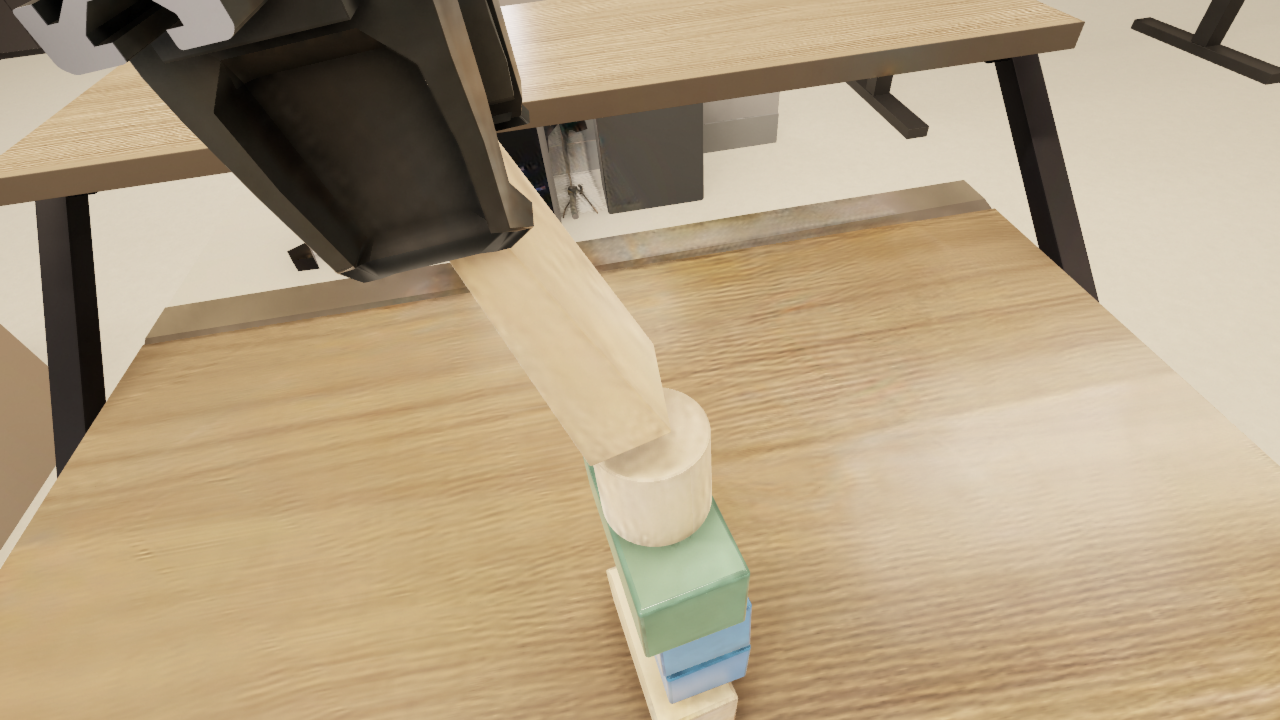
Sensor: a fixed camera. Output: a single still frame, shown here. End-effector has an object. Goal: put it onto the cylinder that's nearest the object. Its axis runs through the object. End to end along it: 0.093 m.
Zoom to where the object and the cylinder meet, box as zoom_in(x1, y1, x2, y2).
zoom_in(360, 180, 770, 590)
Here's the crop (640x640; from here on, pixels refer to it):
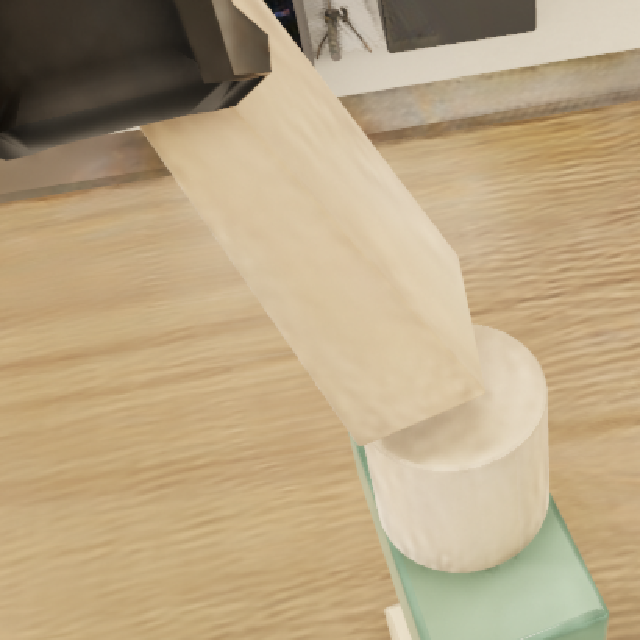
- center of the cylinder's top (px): [450, 389]
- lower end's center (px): [409, 352]
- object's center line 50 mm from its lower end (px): [228, 109]
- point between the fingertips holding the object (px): [147, 19]
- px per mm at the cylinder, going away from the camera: 5.1
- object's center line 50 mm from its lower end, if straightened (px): [364, 65]
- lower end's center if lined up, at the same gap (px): [447, 358]
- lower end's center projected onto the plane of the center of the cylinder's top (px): [414, 382]
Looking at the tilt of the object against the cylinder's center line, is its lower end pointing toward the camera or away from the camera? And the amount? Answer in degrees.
away, 1°
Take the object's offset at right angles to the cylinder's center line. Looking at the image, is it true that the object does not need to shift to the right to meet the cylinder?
No
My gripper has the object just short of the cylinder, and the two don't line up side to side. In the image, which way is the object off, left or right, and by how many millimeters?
Left, 6 mm
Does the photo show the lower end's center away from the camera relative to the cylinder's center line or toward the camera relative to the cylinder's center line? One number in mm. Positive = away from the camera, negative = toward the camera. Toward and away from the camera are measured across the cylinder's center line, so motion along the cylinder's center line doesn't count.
+2
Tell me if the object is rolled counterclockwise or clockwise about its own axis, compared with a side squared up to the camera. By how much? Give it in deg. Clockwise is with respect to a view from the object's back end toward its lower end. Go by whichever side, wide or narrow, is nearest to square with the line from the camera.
clockwise, 22°
